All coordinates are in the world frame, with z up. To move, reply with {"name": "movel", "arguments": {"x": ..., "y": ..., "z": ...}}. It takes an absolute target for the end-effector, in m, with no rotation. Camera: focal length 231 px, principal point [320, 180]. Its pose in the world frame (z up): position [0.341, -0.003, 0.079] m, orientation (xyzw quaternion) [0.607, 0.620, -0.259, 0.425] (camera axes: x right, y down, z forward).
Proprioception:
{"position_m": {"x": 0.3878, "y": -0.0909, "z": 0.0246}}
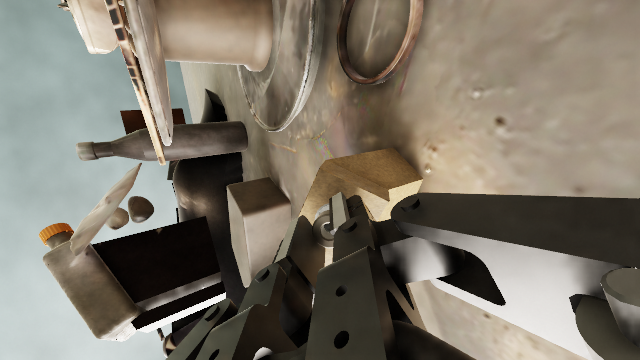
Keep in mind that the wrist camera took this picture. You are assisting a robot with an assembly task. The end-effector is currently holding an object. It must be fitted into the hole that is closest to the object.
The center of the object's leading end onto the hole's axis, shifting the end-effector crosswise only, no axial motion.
{"name": "movel", "arguments": {"x": 0.3889, "y": -0.0899, "z": 0.0235}}
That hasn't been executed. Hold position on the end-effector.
{"name": "movel", "arguments": {"x": 0.3878, "y": -0.0909, "z": 0.0246}}
